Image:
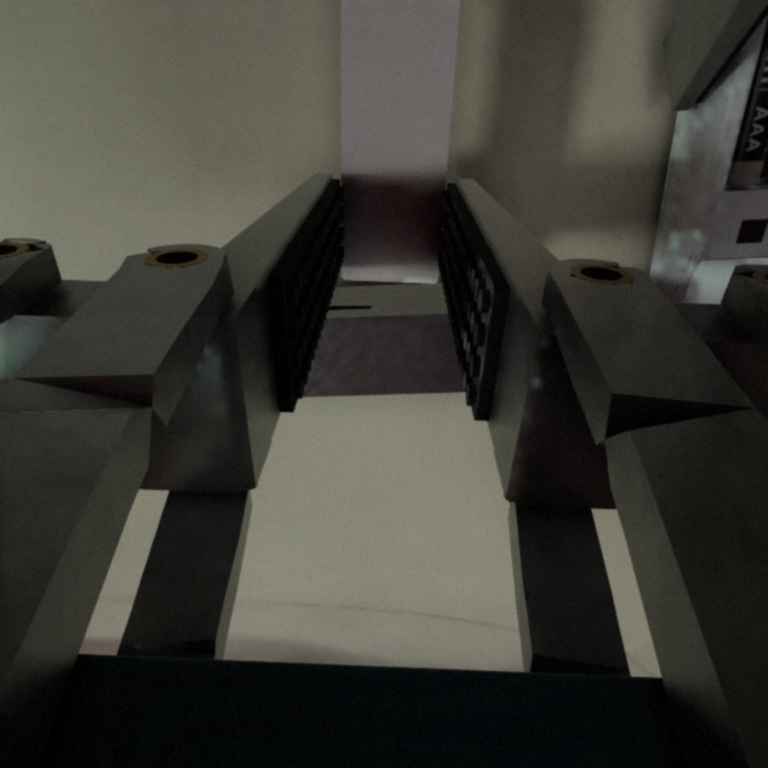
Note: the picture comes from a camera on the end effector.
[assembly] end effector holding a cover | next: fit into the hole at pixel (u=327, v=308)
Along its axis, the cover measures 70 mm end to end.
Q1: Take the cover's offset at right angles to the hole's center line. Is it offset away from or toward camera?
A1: Toward

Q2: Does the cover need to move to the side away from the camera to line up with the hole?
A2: Yes

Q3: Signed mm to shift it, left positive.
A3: 18.0 mm

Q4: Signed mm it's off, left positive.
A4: -18.0 mm

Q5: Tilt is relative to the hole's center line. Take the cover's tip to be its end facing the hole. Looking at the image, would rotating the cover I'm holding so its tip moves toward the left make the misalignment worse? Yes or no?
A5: Yes

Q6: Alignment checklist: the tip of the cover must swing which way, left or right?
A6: right

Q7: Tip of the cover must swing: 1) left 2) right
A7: 2
